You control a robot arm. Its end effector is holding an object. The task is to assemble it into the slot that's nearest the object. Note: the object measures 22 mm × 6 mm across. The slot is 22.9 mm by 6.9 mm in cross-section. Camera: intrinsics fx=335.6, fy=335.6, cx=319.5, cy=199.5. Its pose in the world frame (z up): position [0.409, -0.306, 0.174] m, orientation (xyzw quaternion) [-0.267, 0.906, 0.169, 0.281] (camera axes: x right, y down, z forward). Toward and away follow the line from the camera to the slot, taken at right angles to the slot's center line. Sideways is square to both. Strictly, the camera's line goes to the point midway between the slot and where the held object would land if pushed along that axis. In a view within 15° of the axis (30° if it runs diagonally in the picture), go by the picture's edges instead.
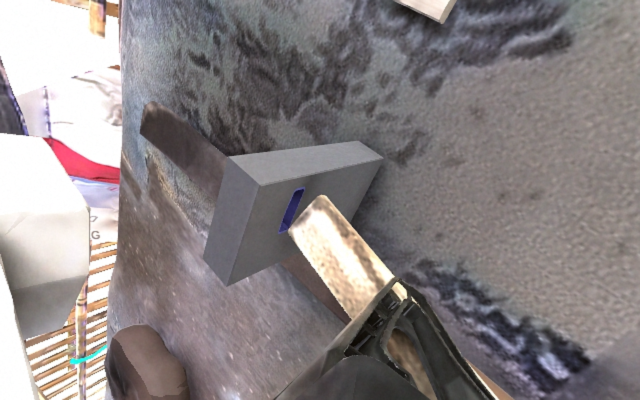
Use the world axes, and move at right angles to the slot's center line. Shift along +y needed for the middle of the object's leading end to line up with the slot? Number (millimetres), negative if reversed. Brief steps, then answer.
Move down in the image ≈ 3.3 mm, along [0.00, 0.82, 0.57]
Move farther from the camera ≈ 4.1 mm, along [0.00, 0.57, -0.82]
y: 3.3 × 0.82 + 4.1 × 0.57 = 5.0 mm
Answer: 5.0
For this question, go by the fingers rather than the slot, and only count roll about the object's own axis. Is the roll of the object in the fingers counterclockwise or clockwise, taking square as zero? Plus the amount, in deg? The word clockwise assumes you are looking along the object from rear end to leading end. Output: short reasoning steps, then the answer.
Across its leading end, its midline runs from (289, 232) to (322, 194)
Square in the fingers, that would run from (291, 231) to (320, 194)
So it's rolled about 7° clockwise
Answer: 7° clockwise
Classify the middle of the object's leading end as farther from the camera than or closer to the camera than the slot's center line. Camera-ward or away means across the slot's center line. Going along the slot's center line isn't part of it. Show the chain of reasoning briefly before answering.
Leading end at (305, 213), slot at (290, 211)
Gap along the axis ≈ 8.0 mm
Pushed straight in, it lands at (292, 202)
Its miss has a component of 4.4 px closer to the camera
Scale that way ≈ 1.09 px/mm
Offset = 4.4 / 1.09 = 4.0 mm
Answer: closer
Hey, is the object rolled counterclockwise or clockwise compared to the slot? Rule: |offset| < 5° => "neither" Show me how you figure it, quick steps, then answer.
Across its leading end, its midline runs from (289, 232) to (322, 194)
Matched to the slot, that would run from (295, 231) to (317, 194)
So it's rolled about 18° clockwise
Answer: clockwise
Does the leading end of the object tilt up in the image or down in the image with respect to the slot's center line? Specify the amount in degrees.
10° up
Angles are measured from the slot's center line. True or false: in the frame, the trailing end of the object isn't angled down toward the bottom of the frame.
False
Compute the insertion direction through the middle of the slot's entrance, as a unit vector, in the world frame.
[1.00, 0.00, 0.00]
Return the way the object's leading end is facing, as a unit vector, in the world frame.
[0.99, -0.14, -0.09]
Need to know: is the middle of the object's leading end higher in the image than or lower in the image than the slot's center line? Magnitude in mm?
3.3 mm higher
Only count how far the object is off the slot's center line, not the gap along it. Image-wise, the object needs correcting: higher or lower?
Lower
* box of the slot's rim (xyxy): [279, 189, 303, 232]
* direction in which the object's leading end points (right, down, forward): [-0.58, -0.70, 0.42]
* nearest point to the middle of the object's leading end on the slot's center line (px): (303, 222)
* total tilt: 10°
